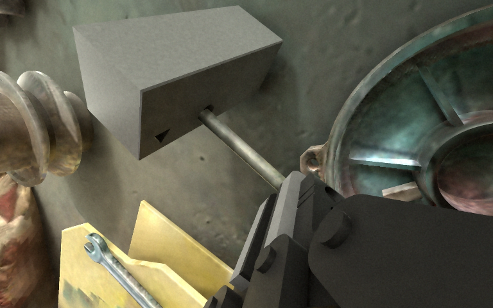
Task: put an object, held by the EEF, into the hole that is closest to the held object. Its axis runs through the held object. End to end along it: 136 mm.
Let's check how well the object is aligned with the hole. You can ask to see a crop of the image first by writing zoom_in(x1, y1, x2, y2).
zoom_in(150, 70, 250, 170)
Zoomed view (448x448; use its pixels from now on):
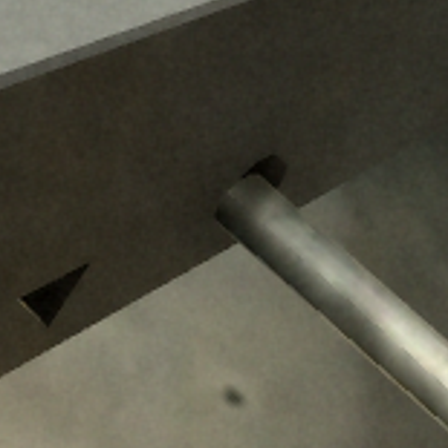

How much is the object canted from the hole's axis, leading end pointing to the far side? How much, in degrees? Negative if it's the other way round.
-1

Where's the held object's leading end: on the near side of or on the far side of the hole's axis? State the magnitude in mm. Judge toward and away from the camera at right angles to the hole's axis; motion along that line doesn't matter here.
Near side, 4.6 mm

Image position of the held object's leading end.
(237, 198)

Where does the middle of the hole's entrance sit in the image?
(255, 189)

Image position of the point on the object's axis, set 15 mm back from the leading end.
(360, 307)

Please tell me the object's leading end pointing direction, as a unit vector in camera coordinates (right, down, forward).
[-0.74, -0.66, 0.14]

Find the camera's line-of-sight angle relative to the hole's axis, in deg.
67 degrees

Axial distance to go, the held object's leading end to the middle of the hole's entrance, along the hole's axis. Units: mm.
1.3 mm

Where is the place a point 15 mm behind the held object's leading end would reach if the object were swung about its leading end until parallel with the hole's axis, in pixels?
(358, 307)

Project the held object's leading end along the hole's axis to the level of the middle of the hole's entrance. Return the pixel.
(227, 189)
